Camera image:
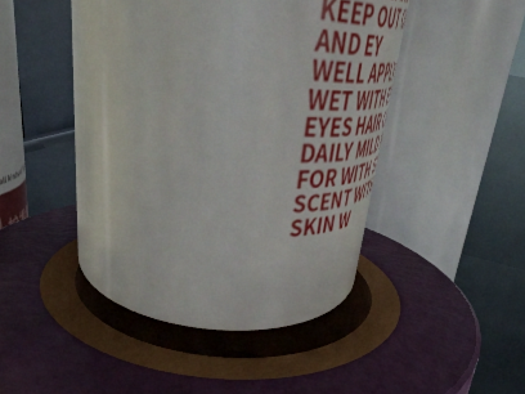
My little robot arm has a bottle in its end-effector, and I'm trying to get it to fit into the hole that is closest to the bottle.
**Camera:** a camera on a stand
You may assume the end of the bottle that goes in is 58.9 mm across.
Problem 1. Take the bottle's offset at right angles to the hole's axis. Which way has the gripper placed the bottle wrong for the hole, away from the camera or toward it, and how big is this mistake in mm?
Away from the camera, 3.0 mm.
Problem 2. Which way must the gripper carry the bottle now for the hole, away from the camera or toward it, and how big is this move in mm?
Toward the camera, 3.0 mm.
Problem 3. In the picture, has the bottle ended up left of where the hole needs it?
Yes
